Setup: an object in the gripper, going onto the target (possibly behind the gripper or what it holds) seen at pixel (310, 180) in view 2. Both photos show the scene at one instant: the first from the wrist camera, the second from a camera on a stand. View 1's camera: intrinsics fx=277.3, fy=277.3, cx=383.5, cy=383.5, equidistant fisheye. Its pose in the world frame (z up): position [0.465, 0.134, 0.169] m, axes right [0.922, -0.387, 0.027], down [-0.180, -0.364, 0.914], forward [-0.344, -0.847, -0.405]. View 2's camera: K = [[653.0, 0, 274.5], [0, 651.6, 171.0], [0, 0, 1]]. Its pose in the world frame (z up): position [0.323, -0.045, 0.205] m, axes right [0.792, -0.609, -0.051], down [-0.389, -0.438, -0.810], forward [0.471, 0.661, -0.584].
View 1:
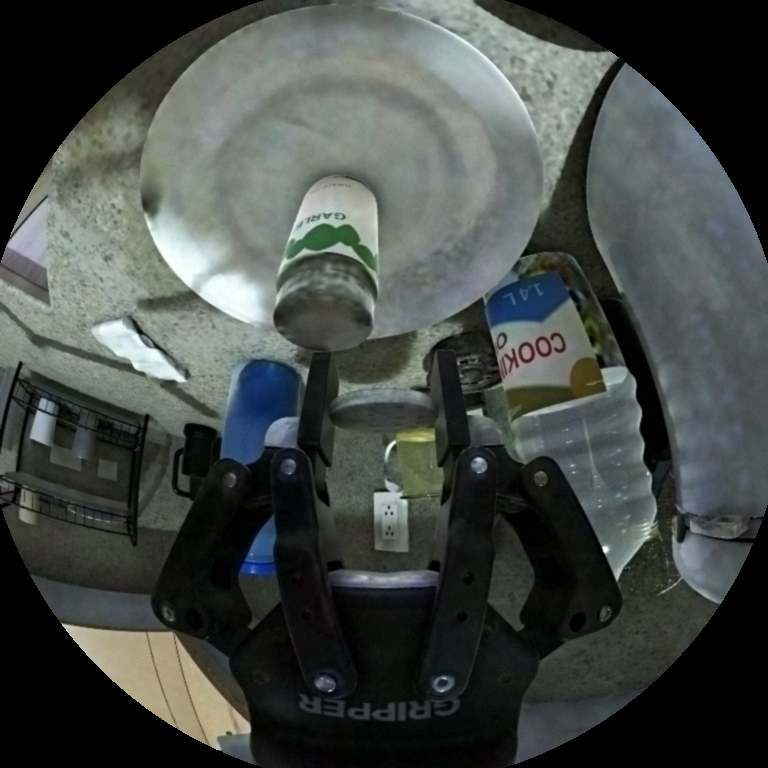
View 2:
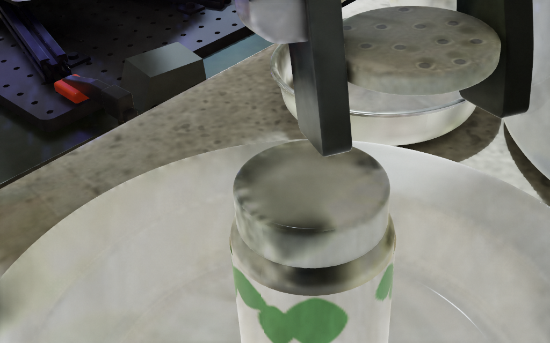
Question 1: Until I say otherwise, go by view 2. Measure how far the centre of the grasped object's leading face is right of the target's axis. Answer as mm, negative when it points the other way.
23.5

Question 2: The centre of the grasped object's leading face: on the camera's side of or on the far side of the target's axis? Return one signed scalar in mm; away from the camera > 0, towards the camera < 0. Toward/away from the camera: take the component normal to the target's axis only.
4.6

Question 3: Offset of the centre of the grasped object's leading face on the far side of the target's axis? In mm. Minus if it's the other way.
4.6

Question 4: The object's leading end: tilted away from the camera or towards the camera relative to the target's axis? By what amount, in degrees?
0°
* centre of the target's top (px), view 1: [322, 326]
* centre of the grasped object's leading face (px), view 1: [383, 408]
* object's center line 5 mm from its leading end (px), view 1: [383, 421]
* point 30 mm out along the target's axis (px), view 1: [316, 396]
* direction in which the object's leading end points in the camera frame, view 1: [-0.01, -0.91, 0.41]
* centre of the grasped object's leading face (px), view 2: [410, 56]
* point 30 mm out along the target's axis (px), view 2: [308, 77]
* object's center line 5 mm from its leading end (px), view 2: [411, 36]
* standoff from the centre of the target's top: 33.2 mm
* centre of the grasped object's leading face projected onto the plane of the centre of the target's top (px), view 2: [401, 172]
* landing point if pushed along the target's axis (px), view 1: [381, 330]

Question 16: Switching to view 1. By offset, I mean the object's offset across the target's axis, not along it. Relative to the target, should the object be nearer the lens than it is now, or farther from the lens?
Nearer

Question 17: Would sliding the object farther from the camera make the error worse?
Yes

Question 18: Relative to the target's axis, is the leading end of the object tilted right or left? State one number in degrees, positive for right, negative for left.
1

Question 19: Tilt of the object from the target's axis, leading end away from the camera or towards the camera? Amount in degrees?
0°
